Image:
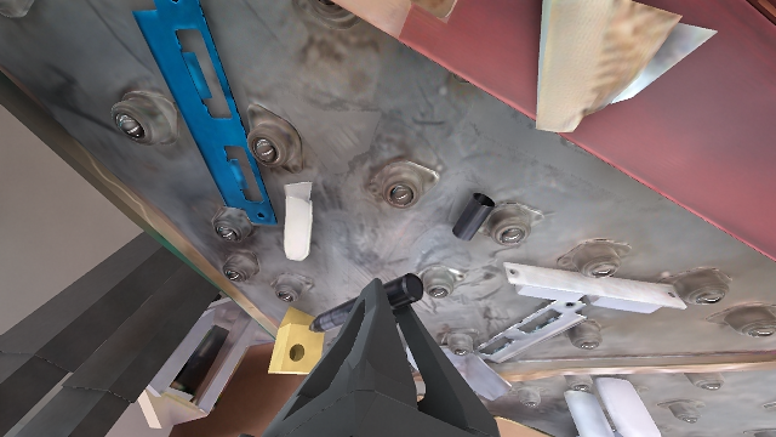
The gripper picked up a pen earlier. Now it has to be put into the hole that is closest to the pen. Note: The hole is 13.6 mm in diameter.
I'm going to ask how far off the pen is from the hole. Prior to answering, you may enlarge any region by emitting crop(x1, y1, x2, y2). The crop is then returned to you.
crop(230, 260, 360, 390)
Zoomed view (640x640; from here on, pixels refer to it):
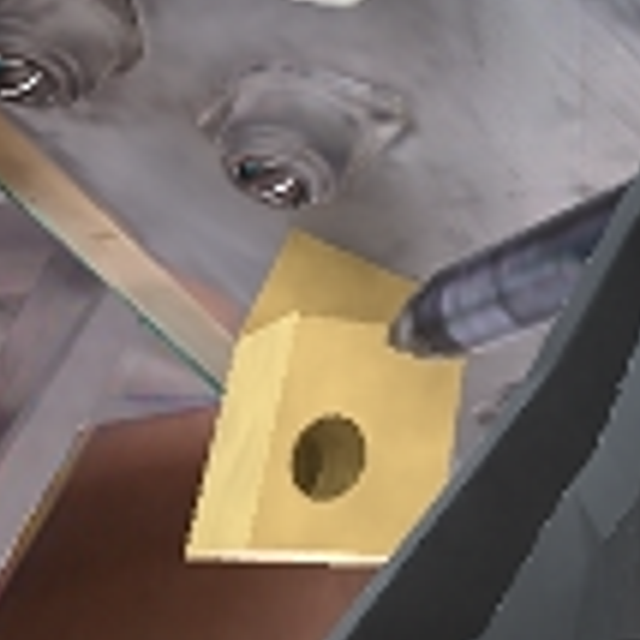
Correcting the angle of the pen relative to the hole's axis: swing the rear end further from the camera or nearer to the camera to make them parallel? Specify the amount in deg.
0°
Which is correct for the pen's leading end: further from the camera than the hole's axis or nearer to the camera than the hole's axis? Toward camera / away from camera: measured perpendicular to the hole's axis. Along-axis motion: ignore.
Further
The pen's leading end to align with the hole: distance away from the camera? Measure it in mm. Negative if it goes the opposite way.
-8.3
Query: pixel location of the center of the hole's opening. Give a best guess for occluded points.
(329, 457)
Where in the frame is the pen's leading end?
(392, 338)
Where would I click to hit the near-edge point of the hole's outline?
(290, 470)
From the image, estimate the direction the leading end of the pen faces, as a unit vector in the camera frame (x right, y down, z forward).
[-0.58, 0.45, 0.68]
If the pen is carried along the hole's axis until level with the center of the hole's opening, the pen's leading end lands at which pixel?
(359, 351)
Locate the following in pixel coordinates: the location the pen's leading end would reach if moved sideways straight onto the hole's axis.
(362, 448)
